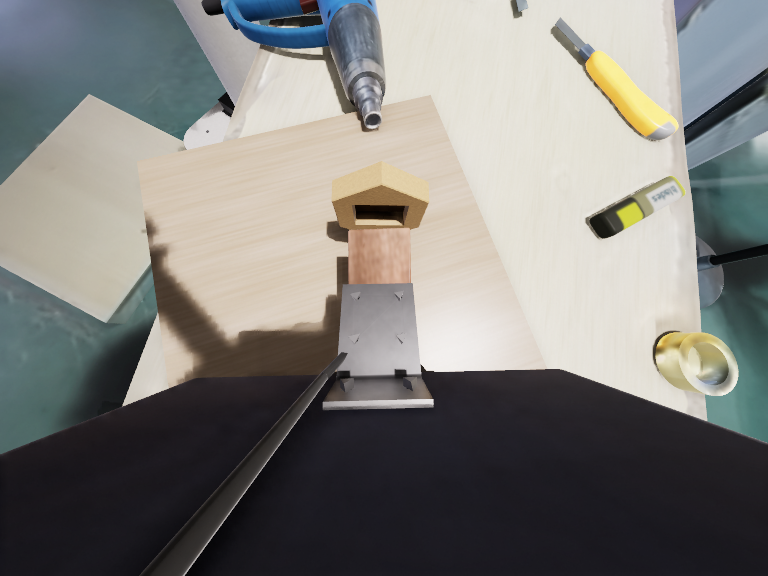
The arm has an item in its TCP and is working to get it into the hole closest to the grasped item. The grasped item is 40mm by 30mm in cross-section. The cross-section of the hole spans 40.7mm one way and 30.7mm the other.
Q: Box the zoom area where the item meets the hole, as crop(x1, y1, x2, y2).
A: crop(310, 150, 460, 300)
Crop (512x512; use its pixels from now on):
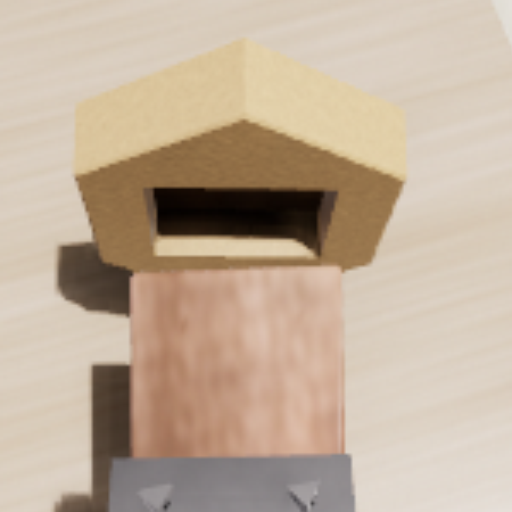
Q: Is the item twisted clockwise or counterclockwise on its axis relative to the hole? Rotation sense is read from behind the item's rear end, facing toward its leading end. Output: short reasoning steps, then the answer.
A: Across its leading end, its midline runs from x=147, y=292 to x=341, y=285
Matched to the hole, that would run from x=145, y=288 to x=339, y=289
So it's rolled about 8° counterclockwise
So: counterclockwise
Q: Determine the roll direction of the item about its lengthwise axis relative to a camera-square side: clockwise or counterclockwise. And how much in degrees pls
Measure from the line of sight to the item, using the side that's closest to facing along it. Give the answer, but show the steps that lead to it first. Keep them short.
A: Across its leading end, its midline runs from x=147, y=292 to x=341, y=285
Square to the camera, that would run from x=145, y=289 to x=340, y=288
So it's rolled about 6° counterclockwise
So: counterclockwise, 6 degrees
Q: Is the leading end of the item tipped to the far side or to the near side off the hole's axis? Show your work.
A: If it were straight, the item would be seen about 66° from end-on
It's seen about 75° from end-on
Its rear end leans 75 - 66 = 9° to the far side, so its leading end points to the near side
So: near side
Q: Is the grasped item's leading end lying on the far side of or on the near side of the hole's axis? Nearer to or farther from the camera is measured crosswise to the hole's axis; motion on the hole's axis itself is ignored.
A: near side
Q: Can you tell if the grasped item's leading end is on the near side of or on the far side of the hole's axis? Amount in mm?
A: near side, 12.8 mm
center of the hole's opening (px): x=239, y=225
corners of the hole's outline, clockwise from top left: x=142, y=187, x=338, y=190, x=320, y=257, x=154, y=255
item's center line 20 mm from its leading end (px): x=243, y=385
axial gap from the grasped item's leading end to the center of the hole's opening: 21.1 mm
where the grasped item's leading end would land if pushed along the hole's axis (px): x=242, y=195
